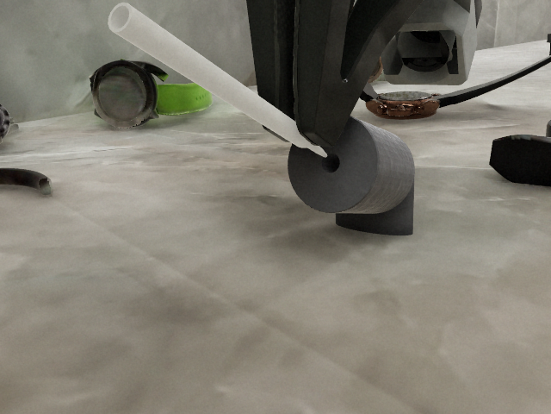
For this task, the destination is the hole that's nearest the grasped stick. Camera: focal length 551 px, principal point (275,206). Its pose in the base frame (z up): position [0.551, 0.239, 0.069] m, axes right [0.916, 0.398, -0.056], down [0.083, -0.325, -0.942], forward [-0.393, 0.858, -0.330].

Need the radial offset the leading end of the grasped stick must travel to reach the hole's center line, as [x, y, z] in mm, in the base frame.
[0.2, -0.6, -1.6]

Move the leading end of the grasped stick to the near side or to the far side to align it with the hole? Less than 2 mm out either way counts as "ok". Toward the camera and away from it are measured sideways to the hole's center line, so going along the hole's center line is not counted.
ok

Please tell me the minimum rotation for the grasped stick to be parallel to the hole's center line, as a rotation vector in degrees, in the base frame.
[9, -1, -1]

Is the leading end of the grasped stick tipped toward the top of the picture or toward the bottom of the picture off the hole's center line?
down

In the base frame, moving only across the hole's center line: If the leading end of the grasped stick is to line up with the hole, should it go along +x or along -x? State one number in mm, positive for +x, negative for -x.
0.2

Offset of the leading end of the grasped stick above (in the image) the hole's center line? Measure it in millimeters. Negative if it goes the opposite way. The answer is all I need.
1.6
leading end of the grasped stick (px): (326,155)
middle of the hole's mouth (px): (330,162)
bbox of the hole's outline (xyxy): [321, 153, 339, 172]
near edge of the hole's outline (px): (339,164)
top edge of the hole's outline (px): (332,153)
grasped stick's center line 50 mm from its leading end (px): (222,87)
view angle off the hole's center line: 24.9°
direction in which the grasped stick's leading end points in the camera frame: [0.47, 0.18, 0.87]
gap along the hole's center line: 2.8 mm
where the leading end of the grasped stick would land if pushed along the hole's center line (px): (330,156)
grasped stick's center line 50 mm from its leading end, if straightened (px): (213,130)
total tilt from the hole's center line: 9.5°
